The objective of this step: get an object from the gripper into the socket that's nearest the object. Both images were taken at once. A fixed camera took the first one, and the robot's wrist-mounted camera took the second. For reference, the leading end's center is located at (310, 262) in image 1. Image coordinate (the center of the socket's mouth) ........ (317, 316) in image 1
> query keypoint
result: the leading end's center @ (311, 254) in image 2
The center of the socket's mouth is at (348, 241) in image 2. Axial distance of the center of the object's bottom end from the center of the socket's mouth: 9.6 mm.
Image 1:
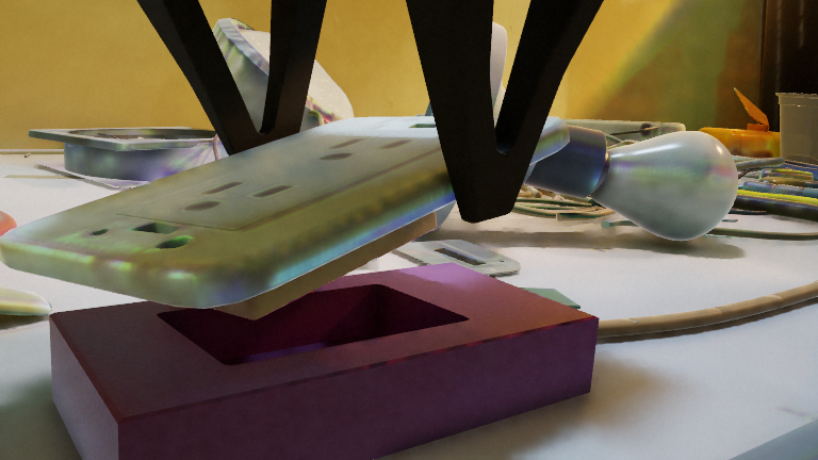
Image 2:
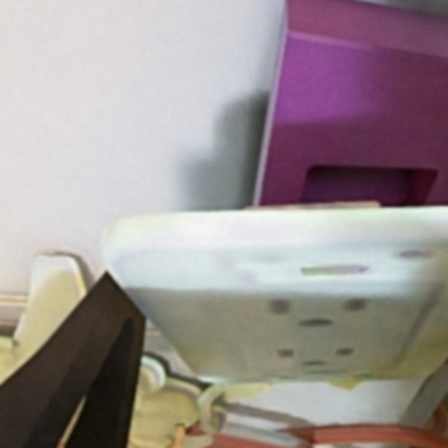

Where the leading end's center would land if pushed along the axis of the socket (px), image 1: (309, 299)
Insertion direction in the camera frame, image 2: [-0.08, -0.72, 0.69]
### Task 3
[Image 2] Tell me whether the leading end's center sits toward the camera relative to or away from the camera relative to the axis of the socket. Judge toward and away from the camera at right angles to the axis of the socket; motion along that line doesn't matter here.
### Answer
Toward
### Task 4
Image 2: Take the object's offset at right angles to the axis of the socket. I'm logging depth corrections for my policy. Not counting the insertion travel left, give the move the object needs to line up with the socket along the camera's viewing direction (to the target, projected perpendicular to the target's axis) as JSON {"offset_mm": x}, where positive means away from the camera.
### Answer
{"offset_mm": 7}
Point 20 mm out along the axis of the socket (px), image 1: (321, 233)
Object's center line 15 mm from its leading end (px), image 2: (309, 305)
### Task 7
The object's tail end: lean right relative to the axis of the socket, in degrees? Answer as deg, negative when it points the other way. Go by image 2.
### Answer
-5
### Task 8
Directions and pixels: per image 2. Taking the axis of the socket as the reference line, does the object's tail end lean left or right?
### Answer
Left
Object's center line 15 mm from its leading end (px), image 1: (298, 206)
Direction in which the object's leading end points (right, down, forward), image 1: [0.15, 0.93, 0.33]
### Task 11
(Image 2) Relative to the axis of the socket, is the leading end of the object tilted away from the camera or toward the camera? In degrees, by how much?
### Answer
Toward, 14°
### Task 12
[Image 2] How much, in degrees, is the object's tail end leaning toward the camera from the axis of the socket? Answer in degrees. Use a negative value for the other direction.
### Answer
-14
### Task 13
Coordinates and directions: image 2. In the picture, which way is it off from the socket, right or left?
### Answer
left
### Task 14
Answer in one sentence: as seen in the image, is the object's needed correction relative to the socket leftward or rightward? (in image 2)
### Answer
Its needed correction is rightward.
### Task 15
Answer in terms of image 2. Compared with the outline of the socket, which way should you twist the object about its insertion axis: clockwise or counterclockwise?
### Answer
Twist it clockwise.
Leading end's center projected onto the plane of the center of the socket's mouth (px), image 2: (310, 228)
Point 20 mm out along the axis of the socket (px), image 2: (354, 296)
